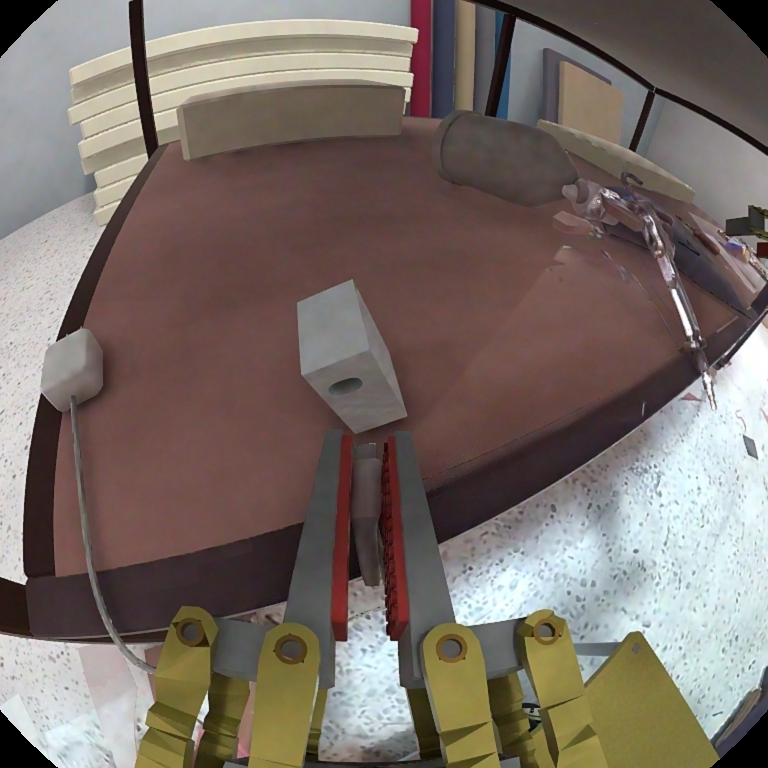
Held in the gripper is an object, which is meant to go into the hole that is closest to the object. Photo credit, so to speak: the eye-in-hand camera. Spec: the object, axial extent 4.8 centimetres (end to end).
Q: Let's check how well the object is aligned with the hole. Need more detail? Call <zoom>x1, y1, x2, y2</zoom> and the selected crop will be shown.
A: <zoom>250, 340, 520, 610</zoom>
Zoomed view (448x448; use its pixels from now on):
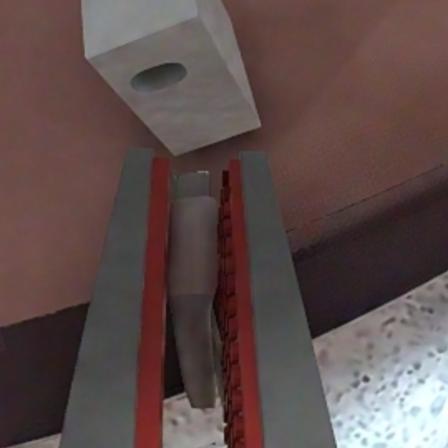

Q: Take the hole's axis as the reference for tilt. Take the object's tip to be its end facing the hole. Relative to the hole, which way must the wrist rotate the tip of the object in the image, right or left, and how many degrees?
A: Left, 10 degrees

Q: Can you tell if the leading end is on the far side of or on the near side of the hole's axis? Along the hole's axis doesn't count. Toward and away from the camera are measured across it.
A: far side

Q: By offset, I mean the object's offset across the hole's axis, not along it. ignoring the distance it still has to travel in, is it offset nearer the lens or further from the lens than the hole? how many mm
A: further from the lens, 3.8 mm

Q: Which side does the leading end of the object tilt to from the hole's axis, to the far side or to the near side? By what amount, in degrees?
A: 1° to the far side

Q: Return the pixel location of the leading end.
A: (193, 173)

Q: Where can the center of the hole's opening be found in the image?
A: (158, 77)

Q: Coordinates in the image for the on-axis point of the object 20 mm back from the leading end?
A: (194, 264)

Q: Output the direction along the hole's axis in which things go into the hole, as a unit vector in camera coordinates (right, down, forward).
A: [-0.20, -0.79, 0.58]

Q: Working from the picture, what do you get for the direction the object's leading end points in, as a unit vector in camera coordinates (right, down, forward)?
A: [-0.03, -0.80, 0.60]

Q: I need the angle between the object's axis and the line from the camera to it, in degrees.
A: 63

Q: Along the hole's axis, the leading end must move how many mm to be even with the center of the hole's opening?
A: 23.2 mm

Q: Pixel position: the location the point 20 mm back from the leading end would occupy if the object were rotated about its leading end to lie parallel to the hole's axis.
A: (212, 262)

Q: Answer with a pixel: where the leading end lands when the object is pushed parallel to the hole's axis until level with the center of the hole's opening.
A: (175, 84)
